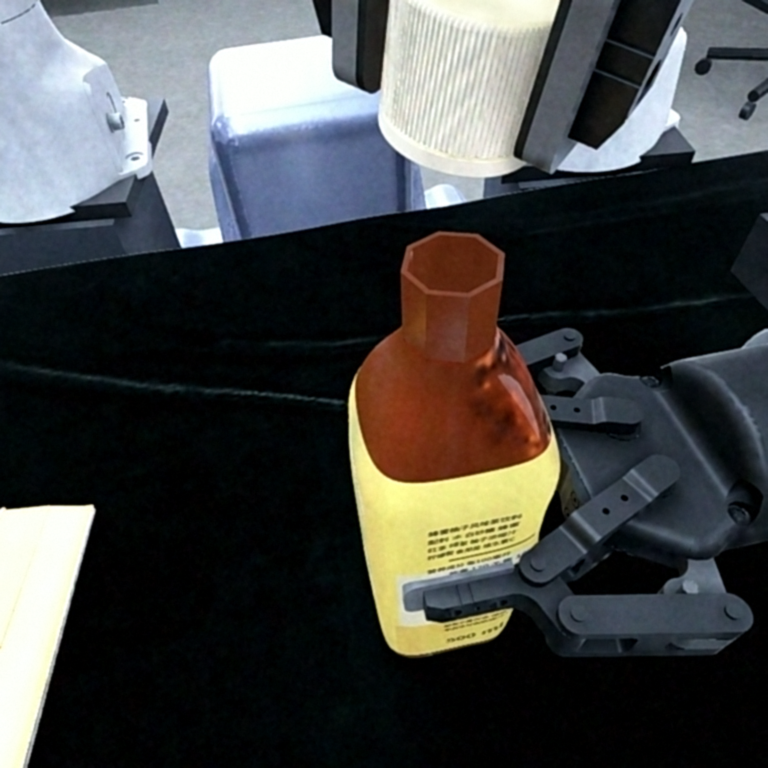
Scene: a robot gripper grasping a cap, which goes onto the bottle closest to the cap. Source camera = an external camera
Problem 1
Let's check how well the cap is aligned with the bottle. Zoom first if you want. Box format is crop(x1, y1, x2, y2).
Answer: crop(290, 0, 720, 430)
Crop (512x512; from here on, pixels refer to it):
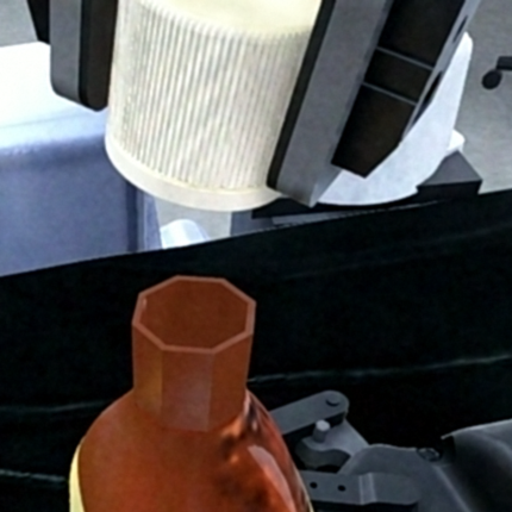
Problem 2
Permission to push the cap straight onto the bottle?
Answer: No. Swing the cap's tail end 9° left and 4° away from the camera, pivoting on its lower end. Then guide it straight on.
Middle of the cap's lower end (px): [200, 154]
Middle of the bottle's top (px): [194, 312]
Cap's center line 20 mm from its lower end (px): [229, 18]
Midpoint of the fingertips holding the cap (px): [215, 79]
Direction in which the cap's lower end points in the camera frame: [-0.09, 0.57, 0.82]
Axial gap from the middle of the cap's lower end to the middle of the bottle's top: 31.1 mm
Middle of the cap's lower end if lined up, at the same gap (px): [201, 154]
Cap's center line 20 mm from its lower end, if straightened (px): [206, 12]
